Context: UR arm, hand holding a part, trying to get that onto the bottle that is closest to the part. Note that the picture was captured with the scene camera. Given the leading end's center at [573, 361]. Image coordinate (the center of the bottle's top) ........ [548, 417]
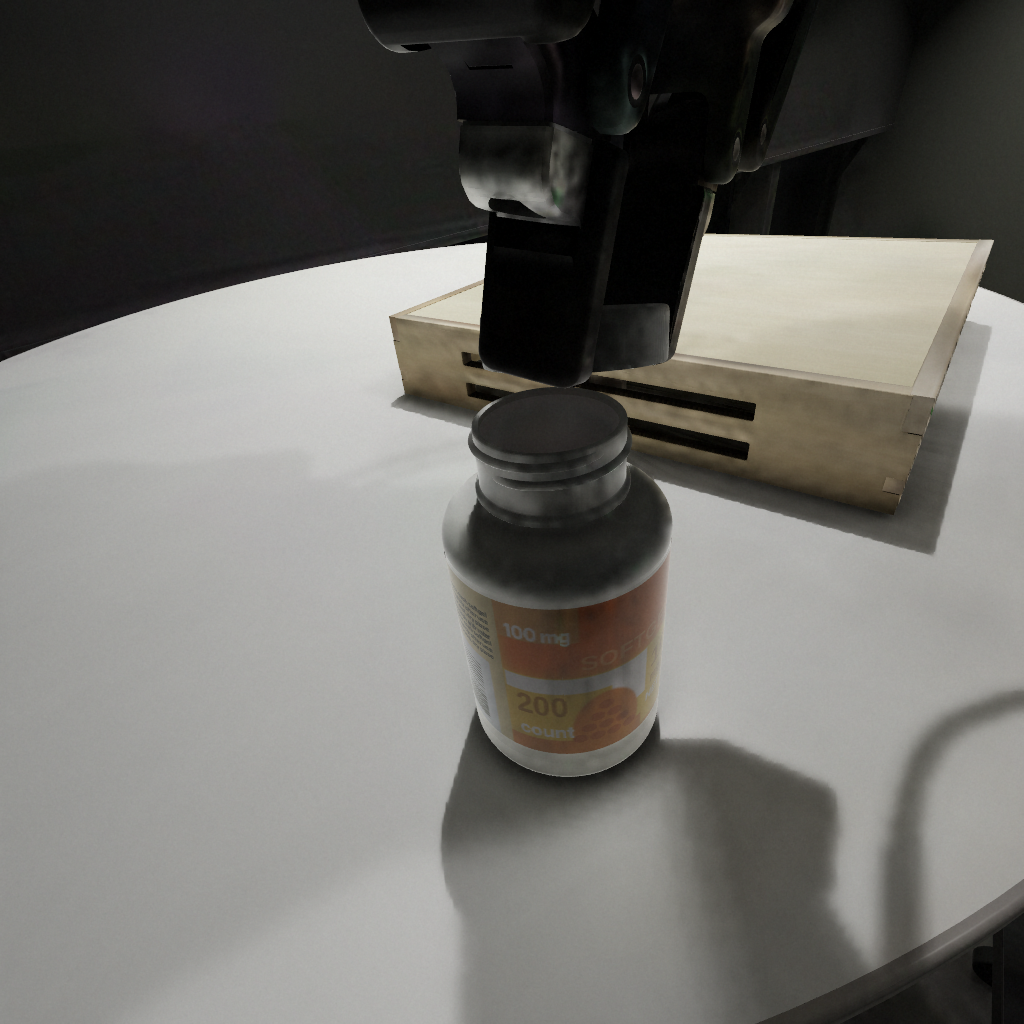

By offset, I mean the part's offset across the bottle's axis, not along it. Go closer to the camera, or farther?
Closer.
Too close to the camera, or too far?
Too far.
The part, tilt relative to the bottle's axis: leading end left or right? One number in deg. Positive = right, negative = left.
-1
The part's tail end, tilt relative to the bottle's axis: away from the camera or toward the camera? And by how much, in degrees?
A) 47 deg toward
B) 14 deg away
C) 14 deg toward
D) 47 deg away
B
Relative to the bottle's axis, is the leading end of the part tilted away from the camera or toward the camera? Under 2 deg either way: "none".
Toward
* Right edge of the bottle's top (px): [627, 412]
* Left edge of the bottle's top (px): [470, 422]
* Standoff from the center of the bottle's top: 9.8 mm
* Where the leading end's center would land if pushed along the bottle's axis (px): [575, 402]
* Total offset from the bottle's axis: 9.2 mm
